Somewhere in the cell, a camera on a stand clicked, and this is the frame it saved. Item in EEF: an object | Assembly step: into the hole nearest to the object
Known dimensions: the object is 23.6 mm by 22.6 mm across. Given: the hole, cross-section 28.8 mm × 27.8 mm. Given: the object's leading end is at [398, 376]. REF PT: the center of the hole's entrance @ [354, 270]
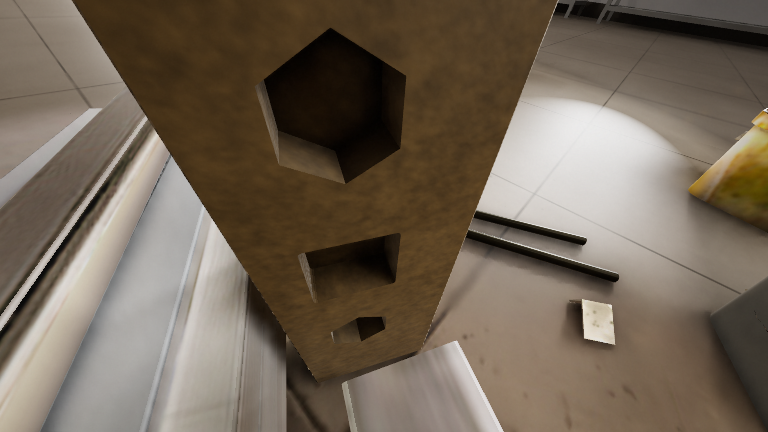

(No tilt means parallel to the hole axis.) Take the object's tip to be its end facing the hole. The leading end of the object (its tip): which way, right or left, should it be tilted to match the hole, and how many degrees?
Right, 2.0°

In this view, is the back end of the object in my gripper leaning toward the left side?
No

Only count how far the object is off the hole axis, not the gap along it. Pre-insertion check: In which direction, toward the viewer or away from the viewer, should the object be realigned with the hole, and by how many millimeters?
Away from the viewer, 4.4 mm

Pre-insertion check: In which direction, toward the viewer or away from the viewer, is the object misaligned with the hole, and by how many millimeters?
Toward the viewer, 4.4 mm

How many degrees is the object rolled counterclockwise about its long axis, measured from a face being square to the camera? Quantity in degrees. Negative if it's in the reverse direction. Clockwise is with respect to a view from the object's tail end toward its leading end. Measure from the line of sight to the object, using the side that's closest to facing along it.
-9.3
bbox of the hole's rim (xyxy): [296, 232, 401, 303]
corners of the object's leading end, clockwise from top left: [341, 383], [458, 339], [436, 371], [348, 406]
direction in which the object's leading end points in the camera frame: [-0.32, -0.68, 0.66]
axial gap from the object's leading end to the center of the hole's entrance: 31.8 mm
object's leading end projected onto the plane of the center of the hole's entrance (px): [363, 259]
